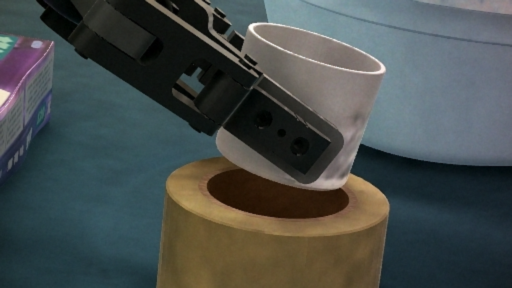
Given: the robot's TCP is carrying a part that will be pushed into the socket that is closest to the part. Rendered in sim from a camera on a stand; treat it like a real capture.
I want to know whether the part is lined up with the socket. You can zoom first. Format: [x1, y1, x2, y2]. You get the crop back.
[150, 18, 420, 288]
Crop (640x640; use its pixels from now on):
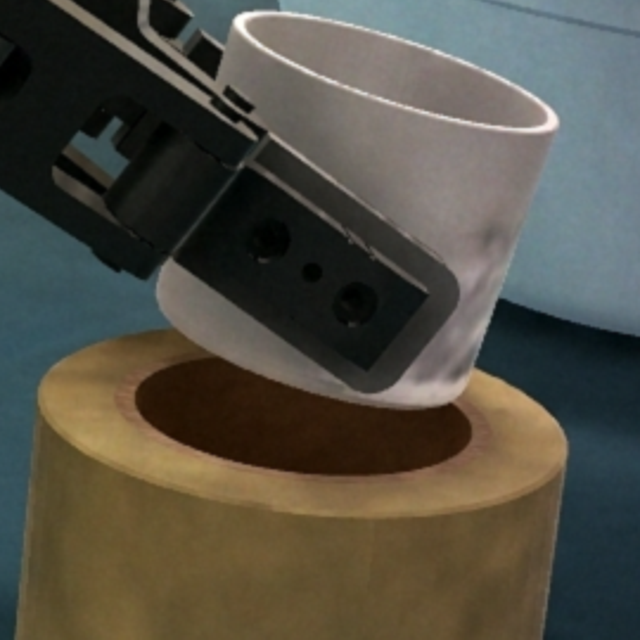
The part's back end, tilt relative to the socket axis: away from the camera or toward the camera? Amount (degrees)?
4° away
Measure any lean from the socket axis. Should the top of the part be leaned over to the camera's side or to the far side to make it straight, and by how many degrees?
To the camera's side, 4 degrees.
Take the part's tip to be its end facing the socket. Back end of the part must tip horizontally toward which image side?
Left
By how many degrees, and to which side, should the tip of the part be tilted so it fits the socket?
11° to the right
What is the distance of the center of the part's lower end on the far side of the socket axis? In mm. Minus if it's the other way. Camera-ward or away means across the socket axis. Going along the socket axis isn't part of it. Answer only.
+5.3
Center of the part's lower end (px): (306, 349)
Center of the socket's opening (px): (303, 413)
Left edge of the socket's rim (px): (134, 393)
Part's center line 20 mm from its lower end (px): (346, 225)
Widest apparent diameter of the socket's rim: 339 px
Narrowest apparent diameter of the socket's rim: 116 px
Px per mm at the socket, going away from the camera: 2.3
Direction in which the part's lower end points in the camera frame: [-0.29, 0.92, 0.25]
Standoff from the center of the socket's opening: 8.1 mm
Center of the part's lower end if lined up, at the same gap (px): (309, 361)
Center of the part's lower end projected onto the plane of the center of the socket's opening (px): (301, 400)
